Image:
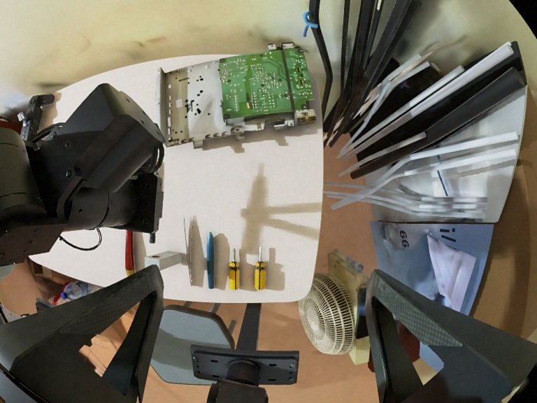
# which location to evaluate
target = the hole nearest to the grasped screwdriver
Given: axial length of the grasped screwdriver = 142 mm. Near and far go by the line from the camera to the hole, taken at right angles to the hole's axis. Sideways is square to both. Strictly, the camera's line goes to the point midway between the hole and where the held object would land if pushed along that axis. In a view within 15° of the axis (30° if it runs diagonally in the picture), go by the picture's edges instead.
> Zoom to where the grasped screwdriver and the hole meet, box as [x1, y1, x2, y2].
[110, 210, 210, 310]
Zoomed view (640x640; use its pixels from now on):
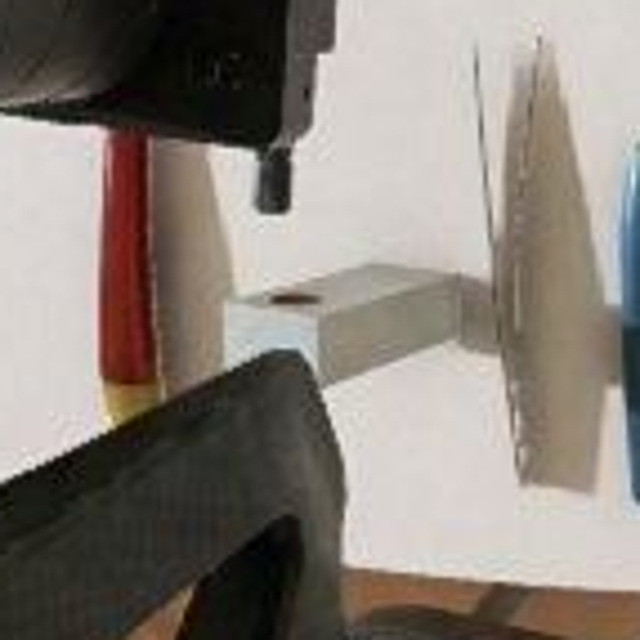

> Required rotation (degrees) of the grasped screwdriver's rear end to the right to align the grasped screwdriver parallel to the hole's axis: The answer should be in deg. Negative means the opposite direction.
-2
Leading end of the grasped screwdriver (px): (272, 211)
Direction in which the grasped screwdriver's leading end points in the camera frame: [-0.08, 1.00, 0.00]
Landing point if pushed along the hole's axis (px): (274, 304)
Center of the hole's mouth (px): (297, 299)

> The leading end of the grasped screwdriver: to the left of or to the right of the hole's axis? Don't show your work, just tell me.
Left

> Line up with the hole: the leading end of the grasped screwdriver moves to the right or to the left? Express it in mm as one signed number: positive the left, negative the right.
-5.8
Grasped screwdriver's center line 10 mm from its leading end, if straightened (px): (271, 170)

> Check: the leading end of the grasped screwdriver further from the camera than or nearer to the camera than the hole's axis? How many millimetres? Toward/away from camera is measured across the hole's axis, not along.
Can't tell exactly from this view: probably between 9.0 mm nearer and 13.0 mm further. I'd look again from closer, or from another side.
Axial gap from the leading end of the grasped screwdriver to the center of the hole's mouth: 23.0 mm
